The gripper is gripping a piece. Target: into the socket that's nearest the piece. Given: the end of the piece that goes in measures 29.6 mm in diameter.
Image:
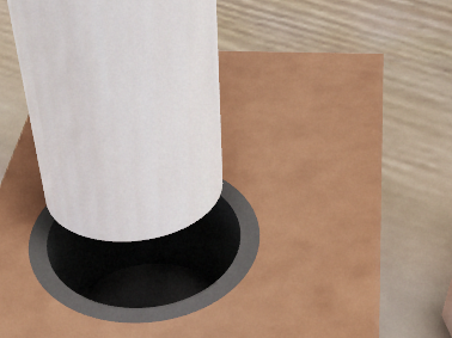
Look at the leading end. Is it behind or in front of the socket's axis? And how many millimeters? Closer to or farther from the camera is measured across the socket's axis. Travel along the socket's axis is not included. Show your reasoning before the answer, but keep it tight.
Leading end at [133, 188], socket at [142, 236]
Gap along the axis ≈ 4.4 mm
Pushed straight in, it lands at [135, 208]
Its miss has a component of 28.7 px away from the viewer
Scale that way ≈ 4.04 px/mm
Offset = 28.7 / 4.04 = 7.1 mm
Answer: 7.1 mm behind

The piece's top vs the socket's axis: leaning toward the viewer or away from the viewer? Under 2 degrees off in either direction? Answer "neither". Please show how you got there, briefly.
If it were straight, the piece would be seen about 50° from end-on
It's seen about 56° from end-on
Its top leans 56 - 50 = 6° away from the viewer, so its leading end points toward the viewer
Answer: away

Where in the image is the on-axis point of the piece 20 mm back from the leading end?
[121, 79]

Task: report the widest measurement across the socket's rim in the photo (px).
194

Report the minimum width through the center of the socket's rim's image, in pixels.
134

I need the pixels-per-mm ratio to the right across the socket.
6.0

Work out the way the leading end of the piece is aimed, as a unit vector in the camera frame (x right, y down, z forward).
[0.12, 0.73, 0.68]

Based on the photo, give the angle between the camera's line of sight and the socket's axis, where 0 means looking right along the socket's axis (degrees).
47
